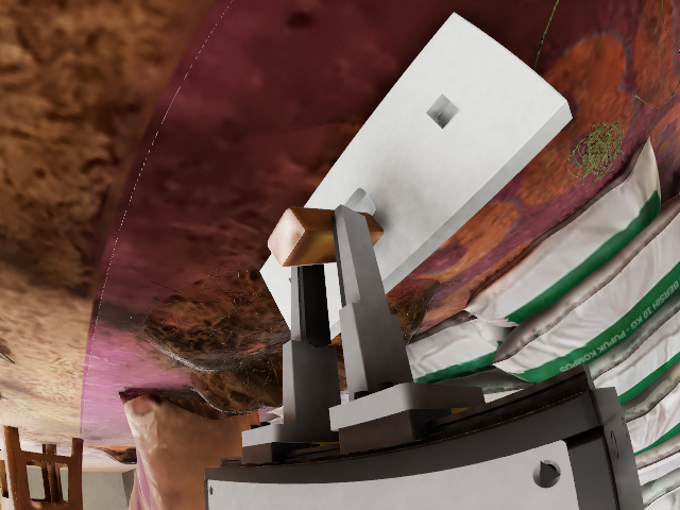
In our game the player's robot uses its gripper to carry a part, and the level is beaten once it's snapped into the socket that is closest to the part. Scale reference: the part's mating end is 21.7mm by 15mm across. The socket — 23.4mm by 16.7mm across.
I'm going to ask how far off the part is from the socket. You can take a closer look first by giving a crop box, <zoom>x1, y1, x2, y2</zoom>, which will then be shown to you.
<zoom>240, 110, 460, 330</zoom>
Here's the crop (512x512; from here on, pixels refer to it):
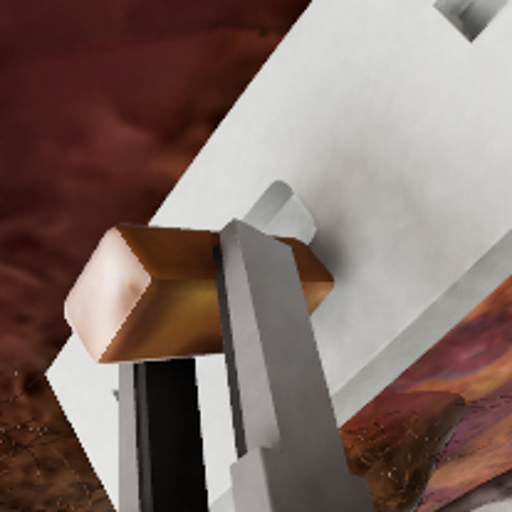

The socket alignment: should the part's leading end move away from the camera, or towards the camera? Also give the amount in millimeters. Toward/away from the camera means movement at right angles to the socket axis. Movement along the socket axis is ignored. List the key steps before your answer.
Leading end at [294, 293], socket at [269, 236]
Gap along the axis ≈ 2.4 mm
Pushed straight in, it lands at [301, 293]
Its miss has a component of 28.4 px towards the camera
Scale that way ≈ 3.56 px/mm
Offset = 28.4 / 3.56 = 8.0 mm
Answer: Away, 8.0 mm

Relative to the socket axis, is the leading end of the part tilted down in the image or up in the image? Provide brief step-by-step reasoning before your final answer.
Leading end at [294, 293]
50 mm back along its center line: [116, 295]
If it were straight, that would be at [109, 315]
The difference has a component of 19.4 px up in the image
At about 5.98 px/mm, that's 19.4 / 5.98 = 3.2 mm
Its rear end leans asin(3.2 / 50) = 4° that way, so its leading end points down in the image
Answer: Down

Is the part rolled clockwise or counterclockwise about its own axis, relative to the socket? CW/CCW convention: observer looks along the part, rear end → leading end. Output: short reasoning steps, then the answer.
Across its leading end, its midline runs from [276, 271] to [313, 316]
Matched to the socket, that would run from [278, 269] to [311, 319]
So it's rolled about 6° counterclockwise
Answer: Counterclockwise

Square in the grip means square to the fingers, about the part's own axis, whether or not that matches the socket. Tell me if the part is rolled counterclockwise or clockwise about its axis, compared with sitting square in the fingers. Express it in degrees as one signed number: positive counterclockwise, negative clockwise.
13

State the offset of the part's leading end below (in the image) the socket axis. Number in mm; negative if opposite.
12.8

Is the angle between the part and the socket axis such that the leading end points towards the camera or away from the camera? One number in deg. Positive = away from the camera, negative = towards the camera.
2

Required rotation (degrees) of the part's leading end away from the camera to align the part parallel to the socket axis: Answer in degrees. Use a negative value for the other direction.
-2
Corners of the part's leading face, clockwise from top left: [303, 236], [342, 282], [286, 349], [251, 304]
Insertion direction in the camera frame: [0.68, -0.11, 0.73]
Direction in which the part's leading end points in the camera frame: [0.65, -0.05, 0.76]
